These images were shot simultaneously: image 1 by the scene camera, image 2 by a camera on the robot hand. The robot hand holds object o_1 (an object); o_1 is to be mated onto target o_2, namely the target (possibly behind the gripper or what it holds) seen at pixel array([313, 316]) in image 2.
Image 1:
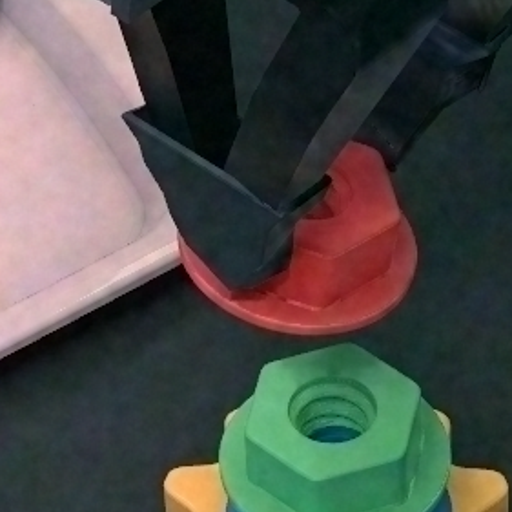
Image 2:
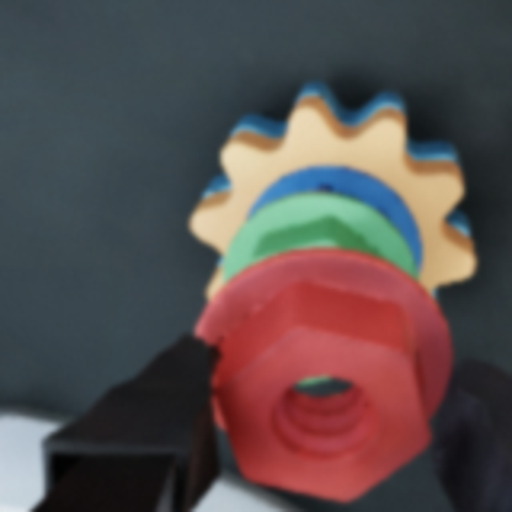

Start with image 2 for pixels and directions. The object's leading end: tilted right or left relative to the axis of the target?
left
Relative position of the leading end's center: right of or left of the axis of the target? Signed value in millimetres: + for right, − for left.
2.2
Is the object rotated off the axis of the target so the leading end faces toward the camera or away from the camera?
toward
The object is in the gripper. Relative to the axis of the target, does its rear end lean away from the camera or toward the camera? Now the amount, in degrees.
away, 6°
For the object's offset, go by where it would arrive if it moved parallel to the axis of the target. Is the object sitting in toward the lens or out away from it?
in
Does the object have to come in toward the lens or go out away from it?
out
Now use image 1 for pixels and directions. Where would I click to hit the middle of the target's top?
(333, 407)
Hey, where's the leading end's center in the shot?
(295, 249)
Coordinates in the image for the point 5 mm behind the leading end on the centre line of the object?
(300, 225)
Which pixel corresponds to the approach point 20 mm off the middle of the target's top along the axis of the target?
(330, 315)
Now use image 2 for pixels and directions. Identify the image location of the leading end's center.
(321, 356)
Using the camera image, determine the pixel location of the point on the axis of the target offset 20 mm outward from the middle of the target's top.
(300, 381)
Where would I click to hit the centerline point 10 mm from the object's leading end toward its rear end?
(323, 406)
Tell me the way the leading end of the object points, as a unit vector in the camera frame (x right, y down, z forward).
[0.01, -0.40, 0.92]
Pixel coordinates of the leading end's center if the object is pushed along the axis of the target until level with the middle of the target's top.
(336, 273)
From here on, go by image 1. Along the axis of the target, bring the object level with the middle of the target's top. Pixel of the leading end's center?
(300, 371)
